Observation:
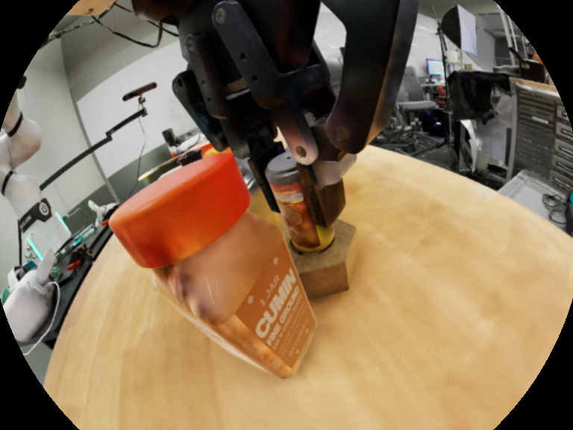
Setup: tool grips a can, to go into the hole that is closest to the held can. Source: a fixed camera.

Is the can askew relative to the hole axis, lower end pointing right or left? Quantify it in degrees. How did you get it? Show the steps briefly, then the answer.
Lower end at (313, 237)
50 mm back along its center line: (290, 169)
If it were straight, that would be at (293, 165)
The difference has a component of 4.6 px left
At about 1.94 px/mm, that's 4.6 / 1.94 = 2.4 mm
Its tail end leans asin(2.4 / 50) = 3° that way, so its lower end points right
Final answer: right, 3°
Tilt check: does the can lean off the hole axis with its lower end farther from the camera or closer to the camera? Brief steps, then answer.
Lower end at (313, 237)
50 mm back along its center line: (290, 169)
If it were straight, that would be at (293, 165)
The difference has a component of 2.8 px closer to the camera
At about 0.62 px/mm, that's 2.8 / 0.62 = 4.5 mm
Its tail end leans asin(4.5 / 50) = 5° that way, so its lower end points farther from the camera
Final answer: farther
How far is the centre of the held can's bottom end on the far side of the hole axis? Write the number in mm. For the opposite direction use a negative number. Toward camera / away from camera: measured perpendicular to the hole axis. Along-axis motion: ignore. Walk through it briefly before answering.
Lower end at (313, 237), hole at (311, 239)
Gap along the axis ≈ 1.2 mm
Pushed straight in, it lands at (314, 238)
Its miss has a component of 0.4 px closer to the camera
Scale that way ≈ 0.97 px/mm
Offset = 0.4 / 0.97 = 0.4 mm
Final answer: -0.4
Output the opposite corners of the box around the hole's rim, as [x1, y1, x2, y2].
[289, 224, 334, 255]
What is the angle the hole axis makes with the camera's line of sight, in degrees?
51°
